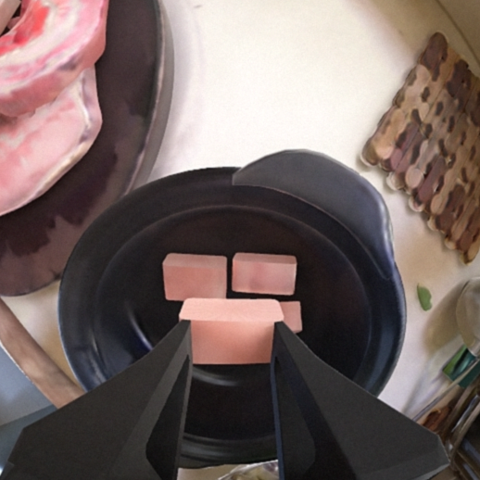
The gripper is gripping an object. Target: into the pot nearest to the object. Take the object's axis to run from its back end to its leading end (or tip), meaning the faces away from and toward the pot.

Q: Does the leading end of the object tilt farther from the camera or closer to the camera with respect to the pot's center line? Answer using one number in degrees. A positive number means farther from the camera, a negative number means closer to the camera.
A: 1
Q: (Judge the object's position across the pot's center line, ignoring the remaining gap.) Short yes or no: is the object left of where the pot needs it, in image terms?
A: No
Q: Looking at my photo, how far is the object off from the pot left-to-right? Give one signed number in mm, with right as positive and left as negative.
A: +1.9 mm
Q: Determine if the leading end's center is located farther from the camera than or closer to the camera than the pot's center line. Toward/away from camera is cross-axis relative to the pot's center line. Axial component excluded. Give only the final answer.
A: Closer
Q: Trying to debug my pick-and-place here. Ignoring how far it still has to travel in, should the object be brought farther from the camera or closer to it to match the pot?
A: Farther
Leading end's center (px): [231, 319]
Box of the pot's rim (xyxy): [63, 180, 393, 457]
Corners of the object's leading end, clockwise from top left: [187, 297], [276, 297], [273, 338], [189, 338]
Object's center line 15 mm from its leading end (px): [231, 338]
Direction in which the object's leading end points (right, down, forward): [0.03, -0.14, 0.99]
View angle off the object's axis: 29°
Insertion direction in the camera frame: [0.04, -0.16, 0.99]
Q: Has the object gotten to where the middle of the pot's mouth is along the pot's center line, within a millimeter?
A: Yes
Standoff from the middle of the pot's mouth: 0.09 cm
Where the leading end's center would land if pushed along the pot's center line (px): [231, 318]
